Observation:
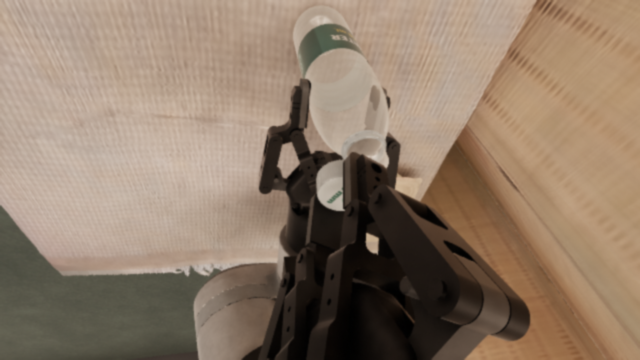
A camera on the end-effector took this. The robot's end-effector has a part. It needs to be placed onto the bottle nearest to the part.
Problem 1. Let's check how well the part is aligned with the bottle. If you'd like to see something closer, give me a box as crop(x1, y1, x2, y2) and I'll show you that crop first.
crop(250, 60, 450, 260)
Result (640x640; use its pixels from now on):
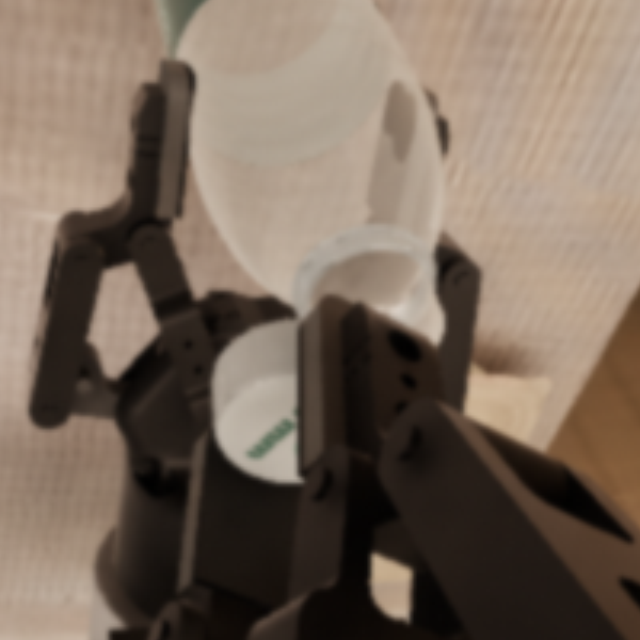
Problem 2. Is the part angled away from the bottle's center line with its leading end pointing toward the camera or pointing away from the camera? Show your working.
If it were straight, the part would be seen about 48° from end-on
It's seen about 46° from end-on
Its tail end leans 48 - 46 = 2° toward the camera, so its leading end points away from the camera
Final answer: away
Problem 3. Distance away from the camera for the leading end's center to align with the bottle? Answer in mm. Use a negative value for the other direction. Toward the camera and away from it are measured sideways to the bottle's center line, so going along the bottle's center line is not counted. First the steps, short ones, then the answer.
Leading end at [296, 379], bottle at [383, 336]
Gap along the axis ≈ 19.1 mm
Pushed straight on, it lands at [278, 310]
Its miss has a component of 56.5 px toward the camera
Scale that way ≈ 3.48 px/mm
Offset = 56.5 / 3.48 = 16.2 mm
Final answer: 16.2
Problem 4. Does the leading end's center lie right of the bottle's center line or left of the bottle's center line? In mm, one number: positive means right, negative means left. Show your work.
Leading end at [296, 379], bottle at [383, 336]
Gap along the axis ≈ 19.1 mm
Pushed straight on, it lands at [278, 310]
Its miss has a component of 93.0 px left
Scale that way ≈ 4.97 px/mm
Offset = 93.0 / 4.97 = 18.7 mm
Final answer: -18.7
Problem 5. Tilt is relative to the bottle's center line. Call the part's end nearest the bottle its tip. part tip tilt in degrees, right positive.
8
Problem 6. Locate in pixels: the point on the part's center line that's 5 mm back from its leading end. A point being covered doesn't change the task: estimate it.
[297, 399]
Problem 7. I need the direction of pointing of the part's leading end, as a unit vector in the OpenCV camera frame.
[0.01, -0.72, 0.70]
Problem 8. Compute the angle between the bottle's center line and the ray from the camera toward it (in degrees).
47°
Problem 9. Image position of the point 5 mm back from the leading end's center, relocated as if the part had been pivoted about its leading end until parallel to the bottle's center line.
[301, 399]
